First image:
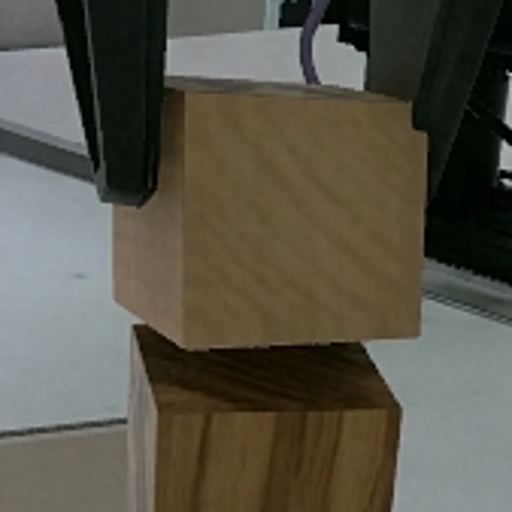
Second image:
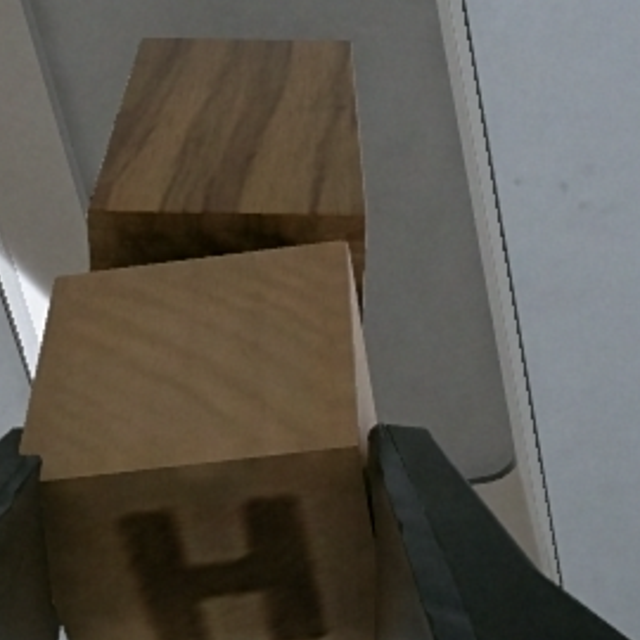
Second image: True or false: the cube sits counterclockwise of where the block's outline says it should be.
True.
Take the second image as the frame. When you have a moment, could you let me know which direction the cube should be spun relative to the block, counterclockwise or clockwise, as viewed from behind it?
Clockwise
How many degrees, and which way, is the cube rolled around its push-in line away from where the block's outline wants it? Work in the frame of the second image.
9.5° counterclockwise.
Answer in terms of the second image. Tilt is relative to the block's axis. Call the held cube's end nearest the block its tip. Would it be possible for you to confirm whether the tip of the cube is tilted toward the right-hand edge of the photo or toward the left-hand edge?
It is tilted toward the left-hand edge.
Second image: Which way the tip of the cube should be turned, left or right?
It should be turned to the right.
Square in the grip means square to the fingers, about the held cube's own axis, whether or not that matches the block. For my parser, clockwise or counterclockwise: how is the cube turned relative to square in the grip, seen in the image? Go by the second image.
counterclockwise
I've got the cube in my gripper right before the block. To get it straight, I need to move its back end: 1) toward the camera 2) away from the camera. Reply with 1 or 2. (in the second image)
1
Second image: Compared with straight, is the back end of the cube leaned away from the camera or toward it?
Away from the camera
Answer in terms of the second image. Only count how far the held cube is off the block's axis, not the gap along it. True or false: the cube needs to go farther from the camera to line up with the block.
False
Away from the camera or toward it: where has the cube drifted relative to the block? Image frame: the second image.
Away from it
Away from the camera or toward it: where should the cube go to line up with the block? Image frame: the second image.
Toward it
